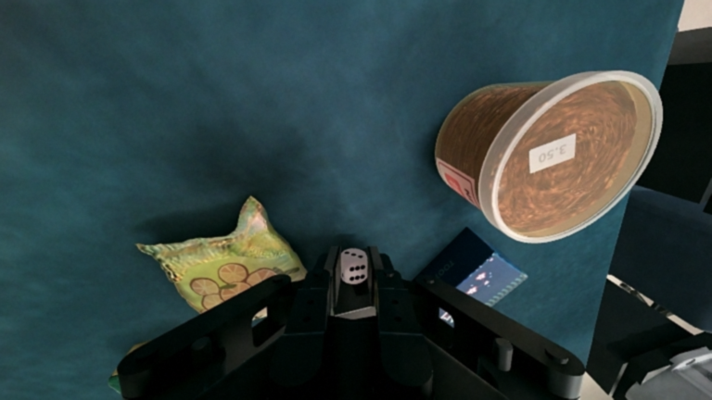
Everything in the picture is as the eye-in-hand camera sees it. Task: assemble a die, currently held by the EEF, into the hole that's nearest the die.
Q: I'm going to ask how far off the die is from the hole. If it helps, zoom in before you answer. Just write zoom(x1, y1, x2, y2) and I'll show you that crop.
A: zoom(300, 220, 400, 320)
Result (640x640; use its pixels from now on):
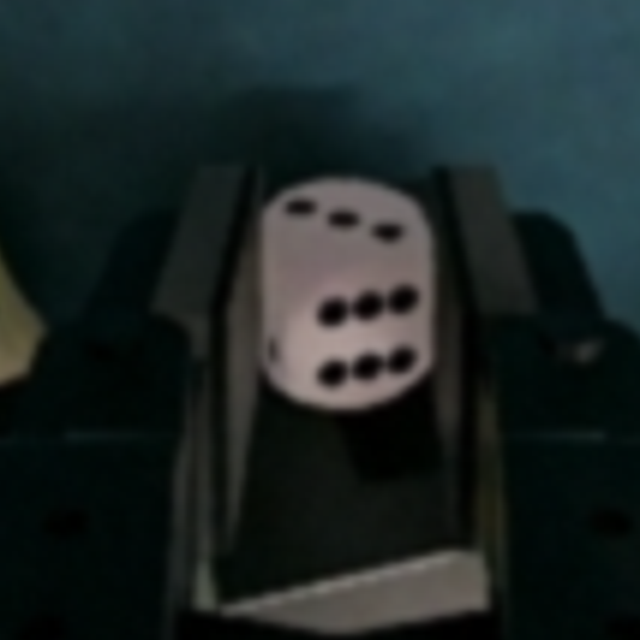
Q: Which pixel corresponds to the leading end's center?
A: (342, 358)
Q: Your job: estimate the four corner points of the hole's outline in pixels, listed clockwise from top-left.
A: (315, 357), (469, 326), (529, 449), (360, 487)
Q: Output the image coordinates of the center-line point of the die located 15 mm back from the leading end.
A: (343, 241)
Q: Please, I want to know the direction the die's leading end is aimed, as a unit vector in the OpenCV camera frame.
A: [-0.01, 0.95, 0.30]
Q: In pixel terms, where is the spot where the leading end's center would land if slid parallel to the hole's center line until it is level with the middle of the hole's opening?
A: (342, 377)
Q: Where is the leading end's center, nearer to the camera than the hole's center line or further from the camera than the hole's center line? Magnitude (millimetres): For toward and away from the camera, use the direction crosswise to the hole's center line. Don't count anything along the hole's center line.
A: Further, 3 mm
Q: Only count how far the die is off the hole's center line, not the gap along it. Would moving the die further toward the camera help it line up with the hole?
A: Yes
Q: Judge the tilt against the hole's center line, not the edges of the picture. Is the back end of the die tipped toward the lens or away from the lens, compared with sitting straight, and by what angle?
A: Away from the lens, 9°
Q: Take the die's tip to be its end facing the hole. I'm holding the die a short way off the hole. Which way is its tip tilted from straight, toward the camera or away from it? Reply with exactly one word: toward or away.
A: toward
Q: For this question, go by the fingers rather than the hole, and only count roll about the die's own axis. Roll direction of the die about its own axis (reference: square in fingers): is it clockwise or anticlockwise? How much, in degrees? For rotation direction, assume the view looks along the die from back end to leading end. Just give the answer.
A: Anticlockwise, 18°
